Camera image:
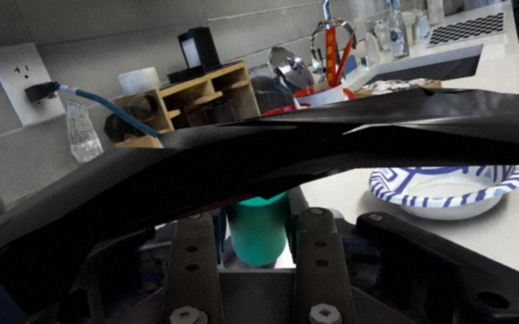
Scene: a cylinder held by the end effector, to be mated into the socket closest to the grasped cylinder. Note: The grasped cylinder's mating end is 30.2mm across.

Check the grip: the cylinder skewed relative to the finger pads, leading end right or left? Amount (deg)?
right, 2 degrees
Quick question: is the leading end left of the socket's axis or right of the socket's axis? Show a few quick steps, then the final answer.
Leading end at (259, 239), socket at (249, 253)
Gap along the axis ≈ 14.2 mm
Pushed straight in, it lands at (257, 250)
Its miss has a component of 7.4 px right
Scale that way ≈ 1.71 px/mm
Offset = 7.4 / 1.71 = 4.3 mm
Final answer: right
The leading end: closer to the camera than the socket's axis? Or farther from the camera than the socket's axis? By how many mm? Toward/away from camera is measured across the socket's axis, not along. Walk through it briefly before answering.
Leading end at (259, 239), socket at (249, 253)
Gap along the axis ≈ 14.2 mm
Pushed straight in, it lands at (257, 250)
Its miss has a component of 4.6 px farther from the camera
Scale that way ≈ 1.62 px/mm
Offset = 4.6 / 1.62 = 2.8 mm
Final answer: farther, 2.8 mm
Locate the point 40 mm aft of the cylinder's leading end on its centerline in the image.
(256, 201)
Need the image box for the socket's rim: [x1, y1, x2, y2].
[221, 228, 277, 281]
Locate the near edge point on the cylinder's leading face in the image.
(255, 266)
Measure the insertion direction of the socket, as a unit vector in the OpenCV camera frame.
[-0.08, 0.61, 0.79]
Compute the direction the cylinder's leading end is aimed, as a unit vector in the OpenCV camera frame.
[0.03, 0.62, 0.78]
